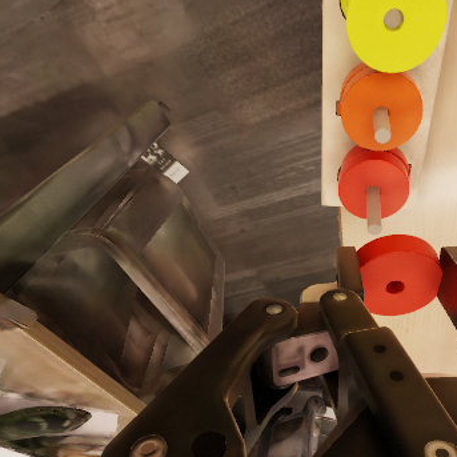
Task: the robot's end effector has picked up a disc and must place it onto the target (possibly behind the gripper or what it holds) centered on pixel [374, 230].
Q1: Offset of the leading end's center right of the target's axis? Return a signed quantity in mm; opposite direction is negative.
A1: 6.4
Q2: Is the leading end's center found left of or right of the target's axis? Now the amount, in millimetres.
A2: right, 6.4 mm
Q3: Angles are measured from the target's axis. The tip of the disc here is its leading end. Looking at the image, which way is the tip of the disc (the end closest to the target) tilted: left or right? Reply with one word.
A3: left
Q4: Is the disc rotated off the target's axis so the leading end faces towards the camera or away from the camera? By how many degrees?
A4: towards, 2°
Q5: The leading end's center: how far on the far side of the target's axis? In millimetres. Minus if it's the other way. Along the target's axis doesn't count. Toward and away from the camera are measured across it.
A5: -0.9
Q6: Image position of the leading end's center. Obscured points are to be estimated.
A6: (392, 268)
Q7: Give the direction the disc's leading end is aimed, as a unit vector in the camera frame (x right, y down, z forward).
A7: [-0.06, -0.67, 0.74]
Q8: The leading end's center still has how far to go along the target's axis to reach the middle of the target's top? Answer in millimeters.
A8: 26.7 mm
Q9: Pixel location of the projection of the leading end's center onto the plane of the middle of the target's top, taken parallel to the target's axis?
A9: (388, 227)
